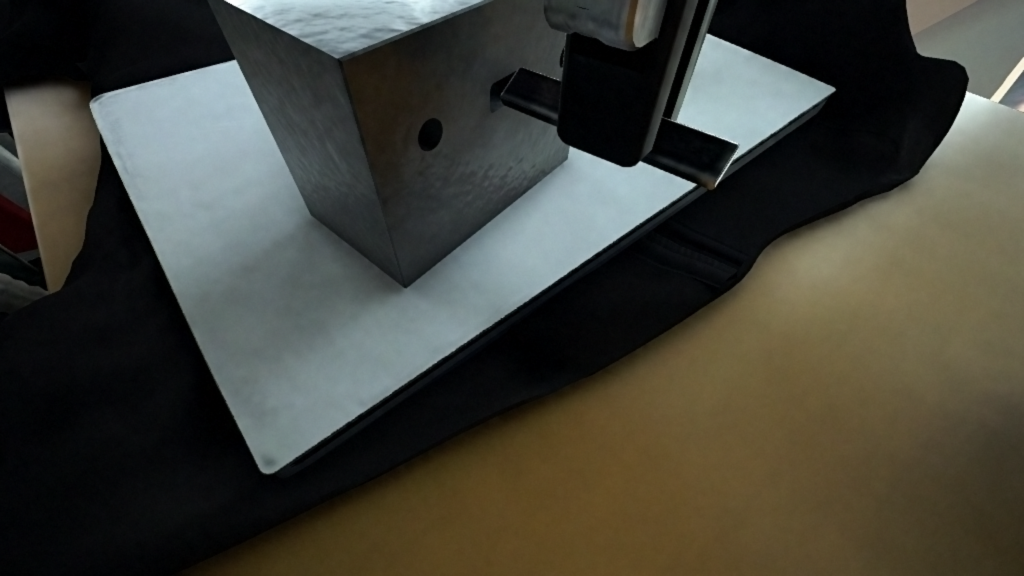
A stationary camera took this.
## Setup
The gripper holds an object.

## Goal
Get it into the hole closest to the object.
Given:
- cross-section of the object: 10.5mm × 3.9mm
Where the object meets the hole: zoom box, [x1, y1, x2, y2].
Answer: [470, 20, 590, 140]
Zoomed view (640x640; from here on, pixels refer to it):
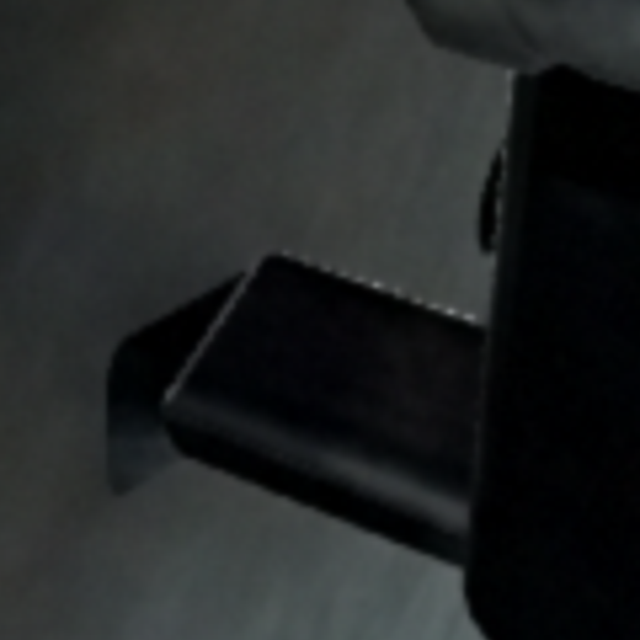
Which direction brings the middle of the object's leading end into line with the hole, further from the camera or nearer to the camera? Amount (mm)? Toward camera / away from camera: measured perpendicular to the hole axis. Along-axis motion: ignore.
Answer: further, 2.2 mm
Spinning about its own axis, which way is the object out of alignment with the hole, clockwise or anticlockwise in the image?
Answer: It's out anticlockwise.
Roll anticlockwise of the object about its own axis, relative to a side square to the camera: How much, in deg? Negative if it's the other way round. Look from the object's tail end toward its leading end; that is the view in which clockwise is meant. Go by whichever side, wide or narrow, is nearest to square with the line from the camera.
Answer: -30
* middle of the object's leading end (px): (217, 349)
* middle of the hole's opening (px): (200, 374)
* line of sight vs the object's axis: 56°
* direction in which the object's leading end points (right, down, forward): [-0.78, -0.49, 0.39]
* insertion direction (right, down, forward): [-0.78, -0.52, 0.36]
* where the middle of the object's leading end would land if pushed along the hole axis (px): (188, 336)
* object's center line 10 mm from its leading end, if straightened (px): (377, 419)
